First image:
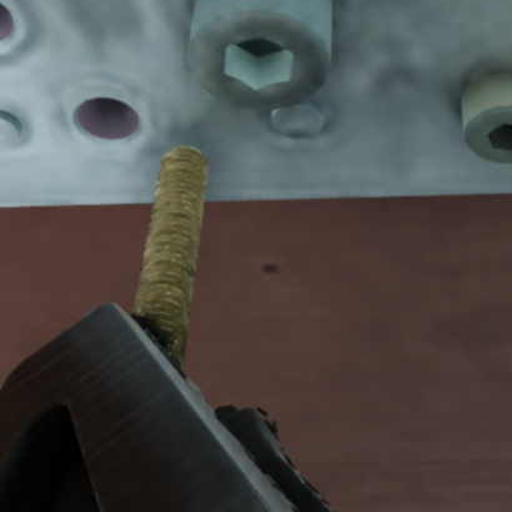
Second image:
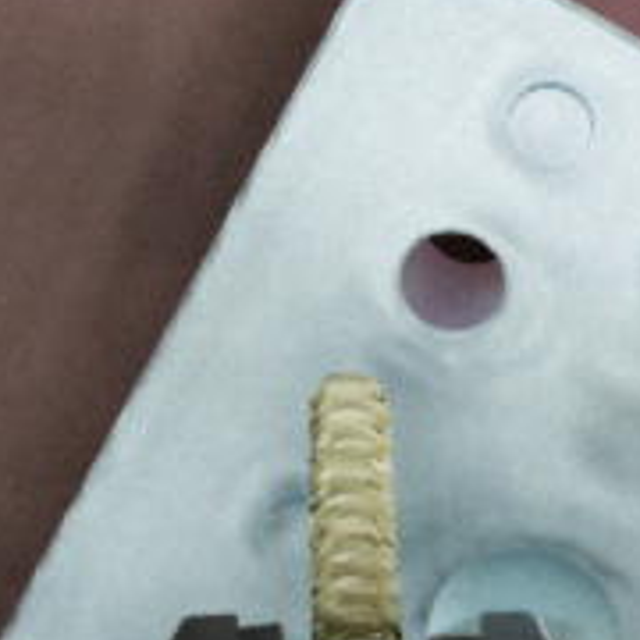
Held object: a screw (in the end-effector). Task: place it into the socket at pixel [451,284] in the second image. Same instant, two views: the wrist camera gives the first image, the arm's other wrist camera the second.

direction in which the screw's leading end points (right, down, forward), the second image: [-0.01, -0.55, 0.84]
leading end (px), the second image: [348, 394]
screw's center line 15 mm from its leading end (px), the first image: [168, 262]
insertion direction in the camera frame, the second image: [0.15, -0.43, 0.89]
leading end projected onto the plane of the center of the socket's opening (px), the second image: [356, 372]

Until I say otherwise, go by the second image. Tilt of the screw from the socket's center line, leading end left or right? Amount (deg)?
11° left

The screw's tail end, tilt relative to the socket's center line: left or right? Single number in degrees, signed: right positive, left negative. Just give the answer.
11

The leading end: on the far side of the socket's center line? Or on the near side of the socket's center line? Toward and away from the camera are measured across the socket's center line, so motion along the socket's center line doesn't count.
far side

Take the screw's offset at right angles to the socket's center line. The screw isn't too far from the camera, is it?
Yes, it is.

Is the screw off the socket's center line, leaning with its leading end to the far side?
no

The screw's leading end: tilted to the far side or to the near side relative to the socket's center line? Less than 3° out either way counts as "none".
near side
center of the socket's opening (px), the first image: [107, 121]
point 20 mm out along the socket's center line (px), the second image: [411, 419]
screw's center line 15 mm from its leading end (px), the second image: [353, 534]

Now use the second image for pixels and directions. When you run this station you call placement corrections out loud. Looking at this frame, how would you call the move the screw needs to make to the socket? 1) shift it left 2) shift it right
2

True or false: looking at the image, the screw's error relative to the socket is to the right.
False
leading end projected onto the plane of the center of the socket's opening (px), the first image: [188, 132]
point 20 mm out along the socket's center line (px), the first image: [73, 285]
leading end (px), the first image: [185, 159]

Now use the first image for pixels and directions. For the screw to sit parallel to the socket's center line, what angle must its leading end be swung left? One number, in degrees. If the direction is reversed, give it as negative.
1

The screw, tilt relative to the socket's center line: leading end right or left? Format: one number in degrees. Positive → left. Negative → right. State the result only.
-1
